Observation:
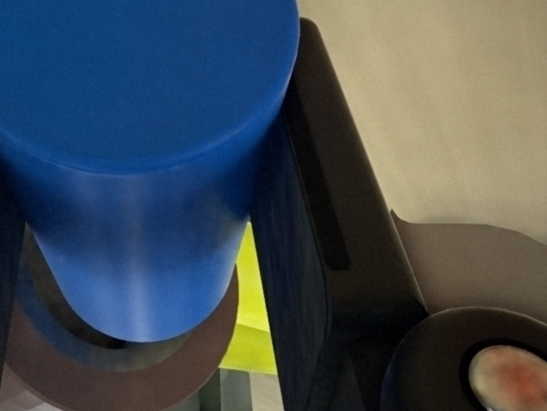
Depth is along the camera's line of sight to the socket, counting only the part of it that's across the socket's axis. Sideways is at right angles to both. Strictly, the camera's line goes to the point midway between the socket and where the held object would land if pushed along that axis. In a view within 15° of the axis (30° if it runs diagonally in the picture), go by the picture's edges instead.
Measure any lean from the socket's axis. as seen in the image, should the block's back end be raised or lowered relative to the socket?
it should be lowered.
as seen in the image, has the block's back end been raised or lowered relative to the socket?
it's been raised.
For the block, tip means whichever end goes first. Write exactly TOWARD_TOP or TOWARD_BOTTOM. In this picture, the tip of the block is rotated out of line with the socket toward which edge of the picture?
TOWARD_BOTTOM
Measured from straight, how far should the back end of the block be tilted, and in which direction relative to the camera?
22°, away from the camera
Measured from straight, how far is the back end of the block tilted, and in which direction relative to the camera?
22°, toward the camera
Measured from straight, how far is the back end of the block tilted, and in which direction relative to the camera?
22°, toward the camera
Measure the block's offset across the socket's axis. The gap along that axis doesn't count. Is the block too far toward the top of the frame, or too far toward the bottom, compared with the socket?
Too far toward the bottom
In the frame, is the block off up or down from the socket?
down
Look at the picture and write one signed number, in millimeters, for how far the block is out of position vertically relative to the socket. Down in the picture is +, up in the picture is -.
+2.1 mm
